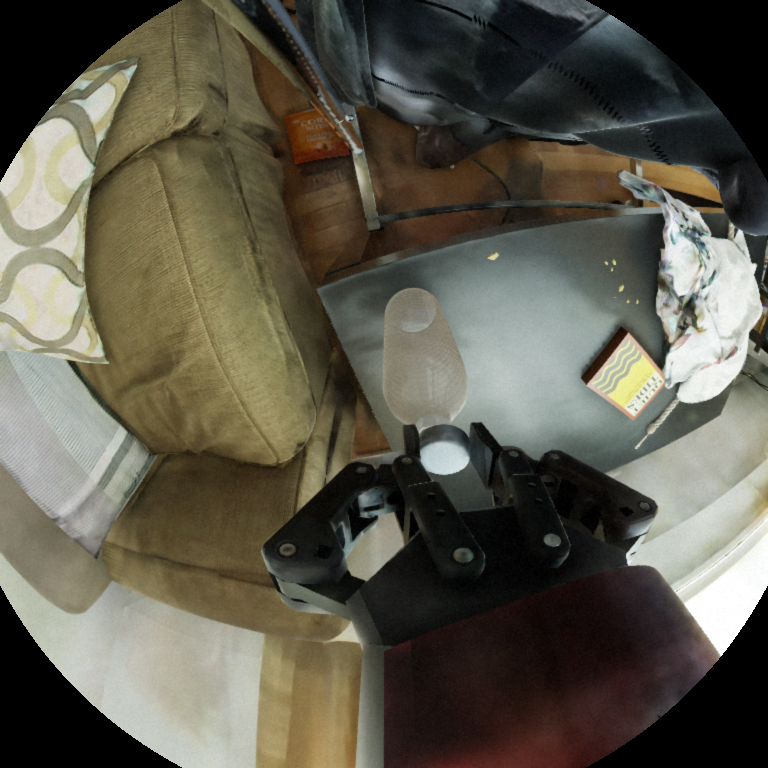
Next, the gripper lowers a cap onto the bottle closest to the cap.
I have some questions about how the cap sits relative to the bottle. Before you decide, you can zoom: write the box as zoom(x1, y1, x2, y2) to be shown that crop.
zoom(400, 380, 510, 490)
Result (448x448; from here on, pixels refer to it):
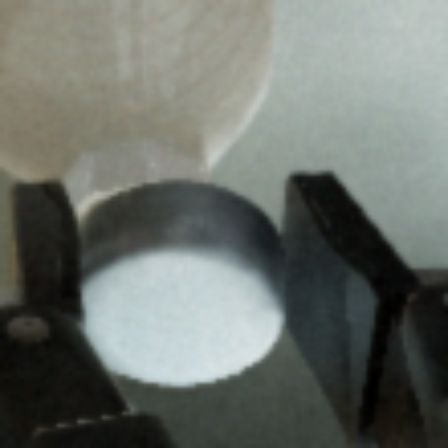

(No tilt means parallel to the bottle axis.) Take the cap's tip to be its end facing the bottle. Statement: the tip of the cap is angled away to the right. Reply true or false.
true

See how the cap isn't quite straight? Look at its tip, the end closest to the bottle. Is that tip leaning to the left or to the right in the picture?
Right

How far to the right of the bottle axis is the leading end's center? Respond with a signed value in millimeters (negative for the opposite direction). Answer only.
5.6

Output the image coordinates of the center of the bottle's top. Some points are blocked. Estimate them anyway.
(137, 241)

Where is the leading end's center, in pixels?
(178, 254)

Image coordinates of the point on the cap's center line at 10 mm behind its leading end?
(174, 307)

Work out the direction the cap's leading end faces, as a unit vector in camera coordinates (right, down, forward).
[0.20, -0.57, 0.79]

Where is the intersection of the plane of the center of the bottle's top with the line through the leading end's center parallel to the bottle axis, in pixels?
(174, 230)

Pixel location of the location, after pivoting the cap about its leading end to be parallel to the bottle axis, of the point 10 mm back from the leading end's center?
(188, 307)
